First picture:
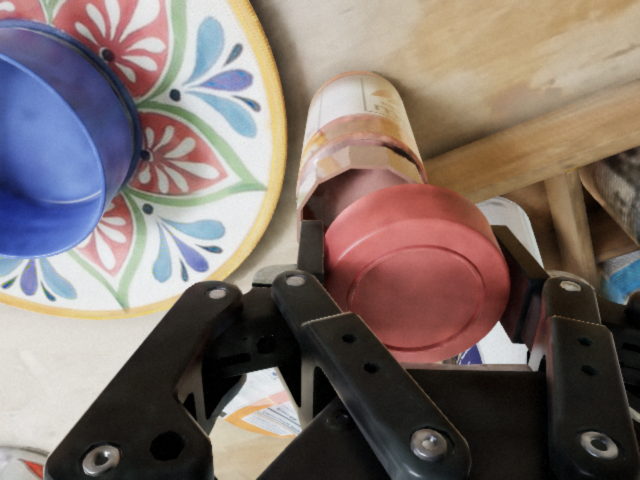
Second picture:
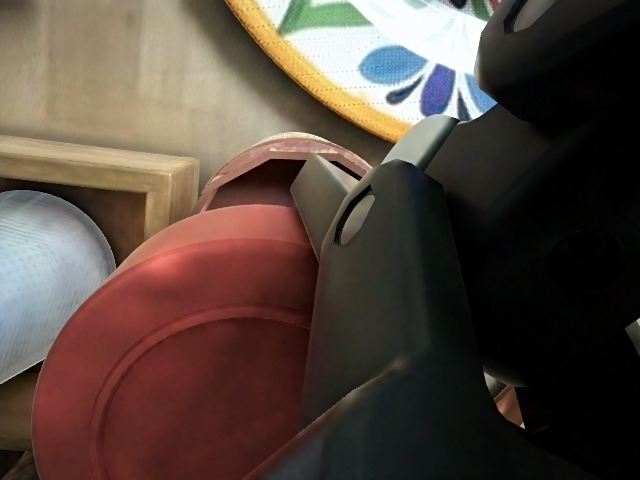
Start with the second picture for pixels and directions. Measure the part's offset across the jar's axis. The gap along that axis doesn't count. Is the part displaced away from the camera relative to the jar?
Yes

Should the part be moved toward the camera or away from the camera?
toward the camera

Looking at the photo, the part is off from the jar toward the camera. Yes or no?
No

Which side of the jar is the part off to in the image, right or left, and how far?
Left, 6 mm

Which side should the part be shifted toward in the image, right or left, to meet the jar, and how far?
Right, 6 mm
